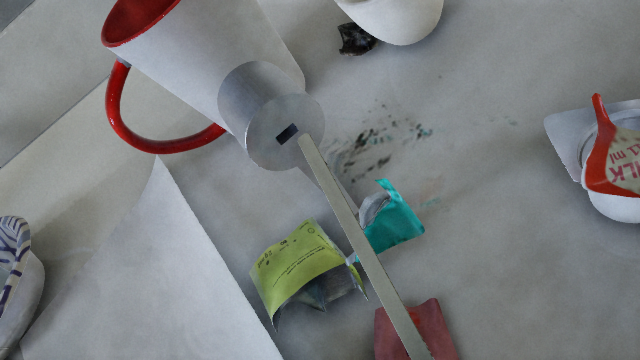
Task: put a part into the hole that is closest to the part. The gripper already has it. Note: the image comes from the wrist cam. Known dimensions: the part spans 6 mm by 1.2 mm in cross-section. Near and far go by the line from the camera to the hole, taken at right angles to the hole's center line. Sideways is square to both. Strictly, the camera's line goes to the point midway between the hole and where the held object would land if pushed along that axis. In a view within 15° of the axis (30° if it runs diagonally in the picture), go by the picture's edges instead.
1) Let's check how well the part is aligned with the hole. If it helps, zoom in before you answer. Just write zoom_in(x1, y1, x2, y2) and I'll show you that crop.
zoom_in(250, 100, 350, 200)
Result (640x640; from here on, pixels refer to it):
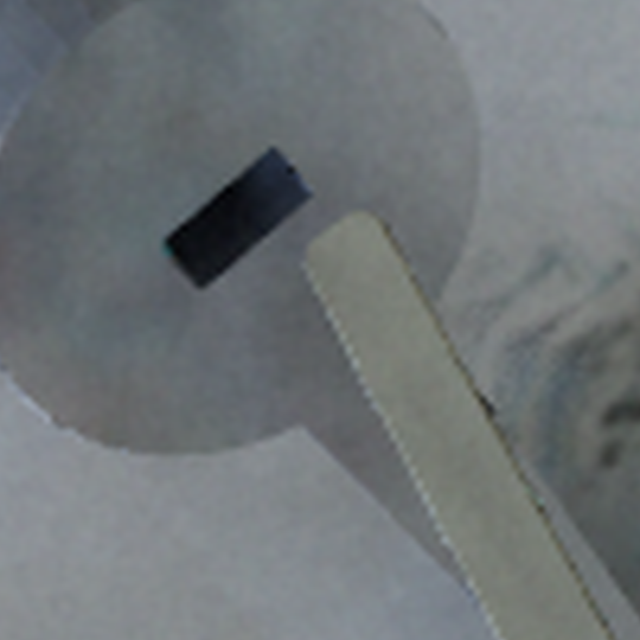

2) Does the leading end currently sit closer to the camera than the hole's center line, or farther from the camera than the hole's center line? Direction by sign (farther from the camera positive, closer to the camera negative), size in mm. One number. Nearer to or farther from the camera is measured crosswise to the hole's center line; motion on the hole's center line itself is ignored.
4

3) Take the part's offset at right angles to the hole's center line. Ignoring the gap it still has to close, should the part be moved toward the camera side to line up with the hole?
Yes

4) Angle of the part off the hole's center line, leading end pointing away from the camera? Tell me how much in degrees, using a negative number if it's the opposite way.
-12

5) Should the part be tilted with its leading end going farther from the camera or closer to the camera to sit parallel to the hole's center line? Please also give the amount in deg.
farther, 12 deg

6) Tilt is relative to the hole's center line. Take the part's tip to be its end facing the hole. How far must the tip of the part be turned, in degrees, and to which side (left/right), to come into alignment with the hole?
11 degrees, left

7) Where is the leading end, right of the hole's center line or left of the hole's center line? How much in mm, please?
right, 4 mm
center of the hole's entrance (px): x=237, y=219
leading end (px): x=335, y=228
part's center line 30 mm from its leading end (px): x=521, y=574
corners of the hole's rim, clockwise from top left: x=157, y=245, x=275, y=144, x=315, y=194, x=200, y=293
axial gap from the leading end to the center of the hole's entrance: 3 mm
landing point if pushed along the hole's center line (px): x=318, y=209
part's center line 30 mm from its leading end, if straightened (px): x=558, y=465
